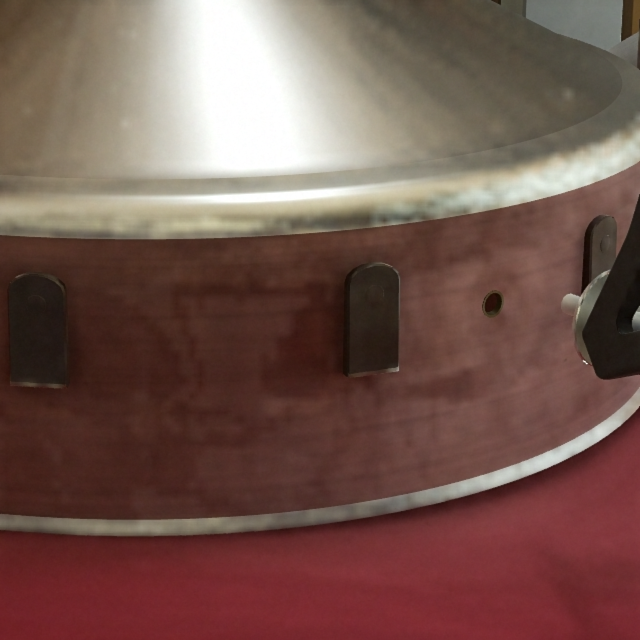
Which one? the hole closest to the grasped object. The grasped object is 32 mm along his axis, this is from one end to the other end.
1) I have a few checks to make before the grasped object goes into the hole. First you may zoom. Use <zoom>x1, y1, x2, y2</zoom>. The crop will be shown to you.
<zoom>430, 170, 640, 380</zoom>
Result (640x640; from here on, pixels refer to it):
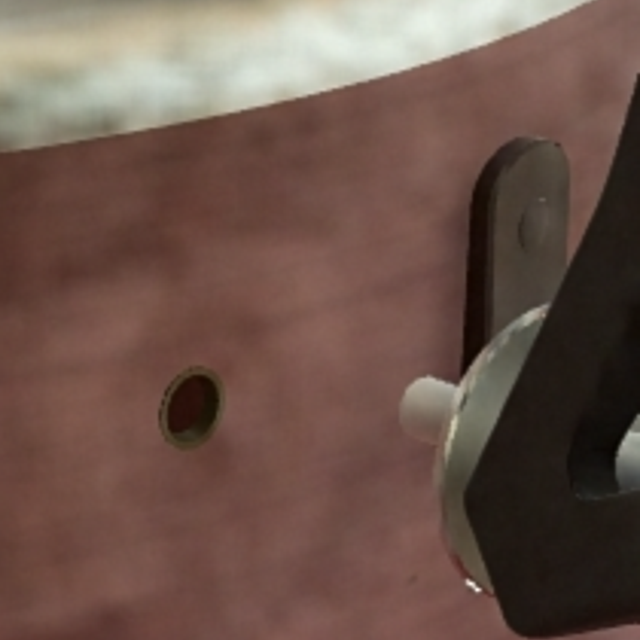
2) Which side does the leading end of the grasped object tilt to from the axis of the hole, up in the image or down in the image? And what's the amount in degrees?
down, 0.5°
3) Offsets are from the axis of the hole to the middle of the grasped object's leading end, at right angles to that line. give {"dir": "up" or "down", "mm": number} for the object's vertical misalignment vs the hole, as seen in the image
{"dir": "up", "mm": 7.3}
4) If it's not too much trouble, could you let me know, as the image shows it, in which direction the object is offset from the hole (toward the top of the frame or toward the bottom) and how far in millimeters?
Toward the top of the frame, 7.3 mm
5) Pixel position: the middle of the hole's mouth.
(194, 408)
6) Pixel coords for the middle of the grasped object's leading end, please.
(421, 407)
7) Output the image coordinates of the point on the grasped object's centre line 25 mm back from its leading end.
(625, 478)
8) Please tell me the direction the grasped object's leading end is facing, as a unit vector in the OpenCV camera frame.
[-0.60, -0.25, 0.76]
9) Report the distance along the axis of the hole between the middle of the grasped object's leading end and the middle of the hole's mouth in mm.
27.6 mm
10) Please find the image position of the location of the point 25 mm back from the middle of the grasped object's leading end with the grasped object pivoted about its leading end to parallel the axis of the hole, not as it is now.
(626, 481)
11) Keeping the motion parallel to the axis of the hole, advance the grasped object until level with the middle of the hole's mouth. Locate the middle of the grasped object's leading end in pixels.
(211, 330)
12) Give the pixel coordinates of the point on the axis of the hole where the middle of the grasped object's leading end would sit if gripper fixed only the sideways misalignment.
(403, 488)
